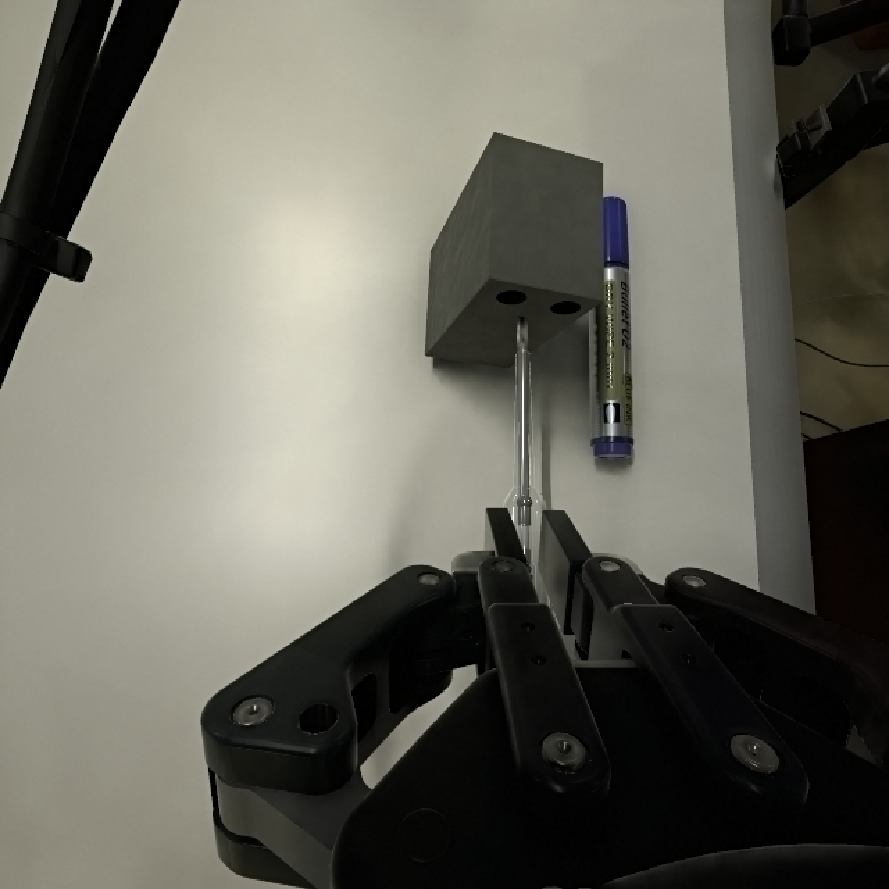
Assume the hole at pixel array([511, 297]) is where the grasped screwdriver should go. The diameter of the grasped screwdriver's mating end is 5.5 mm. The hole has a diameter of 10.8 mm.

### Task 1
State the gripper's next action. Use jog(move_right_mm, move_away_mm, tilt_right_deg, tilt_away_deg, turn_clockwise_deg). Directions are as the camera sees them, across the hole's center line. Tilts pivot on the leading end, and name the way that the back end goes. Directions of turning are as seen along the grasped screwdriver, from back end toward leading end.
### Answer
jog(-3.9, -6.6, -2, 3, 0)
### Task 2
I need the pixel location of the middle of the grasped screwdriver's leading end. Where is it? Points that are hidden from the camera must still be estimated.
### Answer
[522, 316]
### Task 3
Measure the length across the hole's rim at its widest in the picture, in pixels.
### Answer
31 px
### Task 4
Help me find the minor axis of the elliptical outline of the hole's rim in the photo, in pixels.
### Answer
14 px
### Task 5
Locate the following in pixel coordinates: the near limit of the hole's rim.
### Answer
[511, 290]
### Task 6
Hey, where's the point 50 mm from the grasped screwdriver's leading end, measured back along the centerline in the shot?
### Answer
[523, 454]
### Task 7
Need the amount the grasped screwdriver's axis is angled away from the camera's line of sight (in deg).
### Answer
63 deg
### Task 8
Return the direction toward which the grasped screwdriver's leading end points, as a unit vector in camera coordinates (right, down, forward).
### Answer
[0.03, -0.97, 0.24]
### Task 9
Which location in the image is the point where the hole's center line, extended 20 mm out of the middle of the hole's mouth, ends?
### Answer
[510, 353]
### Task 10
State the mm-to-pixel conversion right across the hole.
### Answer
2.9
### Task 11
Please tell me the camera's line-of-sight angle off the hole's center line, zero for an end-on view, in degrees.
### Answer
64 deg
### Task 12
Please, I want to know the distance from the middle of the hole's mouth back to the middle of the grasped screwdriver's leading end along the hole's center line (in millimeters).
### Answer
4 mm
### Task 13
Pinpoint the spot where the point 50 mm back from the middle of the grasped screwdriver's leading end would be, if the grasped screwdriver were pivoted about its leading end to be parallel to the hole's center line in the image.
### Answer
[519, 455]
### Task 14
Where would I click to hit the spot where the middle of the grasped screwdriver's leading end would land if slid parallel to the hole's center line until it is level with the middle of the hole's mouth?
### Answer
[522, 306]
